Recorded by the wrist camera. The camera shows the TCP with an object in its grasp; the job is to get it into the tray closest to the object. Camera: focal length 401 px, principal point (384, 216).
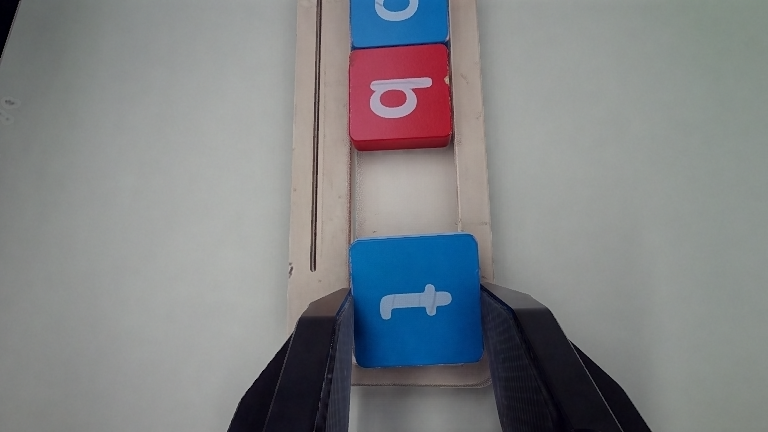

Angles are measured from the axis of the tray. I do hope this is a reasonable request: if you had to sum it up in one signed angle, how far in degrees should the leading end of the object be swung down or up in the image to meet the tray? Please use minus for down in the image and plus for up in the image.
-12°

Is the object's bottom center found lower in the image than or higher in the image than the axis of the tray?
lower

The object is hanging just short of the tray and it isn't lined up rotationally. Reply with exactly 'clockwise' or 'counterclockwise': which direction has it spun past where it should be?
counterclockwise

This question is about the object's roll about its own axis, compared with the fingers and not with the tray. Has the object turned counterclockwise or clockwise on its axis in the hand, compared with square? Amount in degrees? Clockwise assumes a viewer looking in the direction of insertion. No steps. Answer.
2° counterclockwise
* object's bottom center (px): (414, 293)
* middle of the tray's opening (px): (404, 246)
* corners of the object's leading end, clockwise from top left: (351, 237), (470, 230), (477, 349), (359, 355)
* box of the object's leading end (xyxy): [351, 230, 477, 355]
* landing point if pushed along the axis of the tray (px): (415, 293)
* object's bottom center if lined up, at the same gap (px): (402, 241)
